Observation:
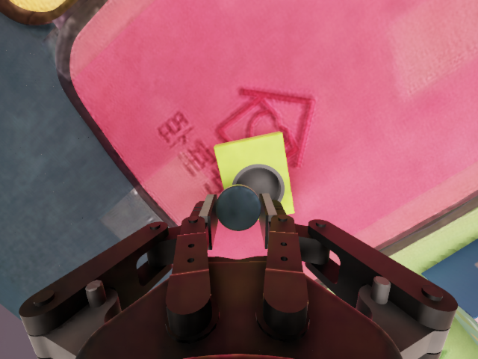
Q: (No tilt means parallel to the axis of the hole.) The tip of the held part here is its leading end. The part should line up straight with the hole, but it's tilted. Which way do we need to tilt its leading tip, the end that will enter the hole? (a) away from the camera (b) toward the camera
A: b
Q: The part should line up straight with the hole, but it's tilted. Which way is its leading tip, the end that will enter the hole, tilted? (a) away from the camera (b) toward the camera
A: a
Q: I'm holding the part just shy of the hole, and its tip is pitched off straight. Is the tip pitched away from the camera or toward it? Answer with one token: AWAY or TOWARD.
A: AWAY
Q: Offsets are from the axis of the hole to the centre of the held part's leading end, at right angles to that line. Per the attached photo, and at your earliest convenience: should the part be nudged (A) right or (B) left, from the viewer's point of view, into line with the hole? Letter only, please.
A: A
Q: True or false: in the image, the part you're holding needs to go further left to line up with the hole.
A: False
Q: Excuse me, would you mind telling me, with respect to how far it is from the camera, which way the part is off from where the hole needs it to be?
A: Too far from the camera
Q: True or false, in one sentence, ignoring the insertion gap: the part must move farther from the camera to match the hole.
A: False, it must not move farther from the camera.
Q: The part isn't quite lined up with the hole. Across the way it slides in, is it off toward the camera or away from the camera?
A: away
